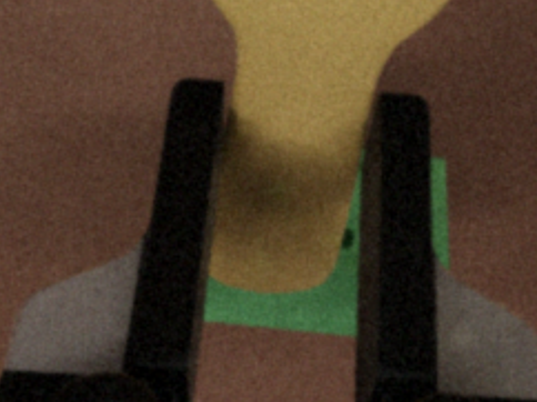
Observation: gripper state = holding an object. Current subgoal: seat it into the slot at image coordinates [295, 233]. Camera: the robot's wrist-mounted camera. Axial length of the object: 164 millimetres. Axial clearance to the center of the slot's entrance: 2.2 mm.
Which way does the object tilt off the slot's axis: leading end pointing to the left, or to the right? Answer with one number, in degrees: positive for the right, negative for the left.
+1
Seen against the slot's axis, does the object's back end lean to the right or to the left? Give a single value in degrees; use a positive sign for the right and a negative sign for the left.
-1
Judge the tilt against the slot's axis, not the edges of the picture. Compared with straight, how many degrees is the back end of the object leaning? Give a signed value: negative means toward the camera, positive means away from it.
-11°
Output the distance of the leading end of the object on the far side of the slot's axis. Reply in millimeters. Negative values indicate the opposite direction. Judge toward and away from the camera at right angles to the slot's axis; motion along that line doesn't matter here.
-14.4
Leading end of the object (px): (264, 284)
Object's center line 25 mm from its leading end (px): (272, 248)
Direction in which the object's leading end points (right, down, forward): [-0.15, 0.46, 0.88]
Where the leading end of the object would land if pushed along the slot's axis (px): (262, 289)
